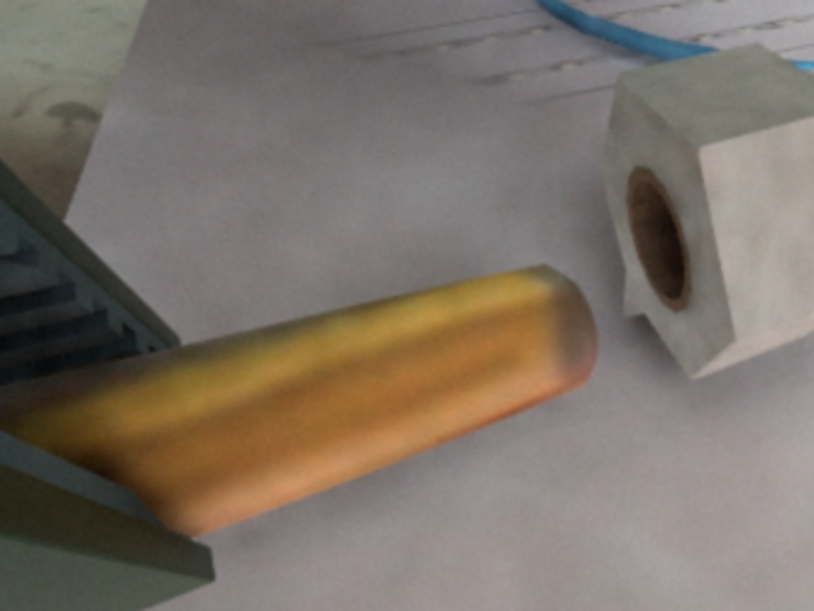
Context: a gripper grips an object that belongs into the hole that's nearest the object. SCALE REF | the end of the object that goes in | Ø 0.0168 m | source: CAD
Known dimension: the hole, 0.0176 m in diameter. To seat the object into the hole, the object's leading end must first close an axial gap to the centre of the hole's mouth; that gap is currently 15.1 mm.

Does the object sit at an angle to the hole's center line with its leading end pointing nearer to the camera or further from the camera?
Further

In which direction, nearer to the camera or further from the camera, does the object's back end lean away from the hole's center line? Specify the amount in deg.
6° nearer

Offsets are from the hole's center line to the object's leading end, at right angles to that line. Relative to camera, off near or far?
Near

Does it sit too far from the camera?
No.

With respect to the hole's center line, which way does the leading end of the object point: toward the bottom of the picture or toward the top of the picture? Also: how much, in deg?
4° down

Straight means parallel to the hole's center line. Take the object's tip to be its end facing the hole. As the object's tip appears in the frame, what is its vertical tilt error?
Tip tilted down
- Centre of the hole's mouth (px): (656, 241)
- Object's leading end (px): (583, 322)
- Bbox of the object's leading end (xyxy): [564, 270, 604, 373]
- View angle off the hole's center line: 70°
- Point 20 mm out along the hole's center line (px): (522, 283)
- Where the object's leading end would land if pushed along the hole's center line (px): (689, 286)
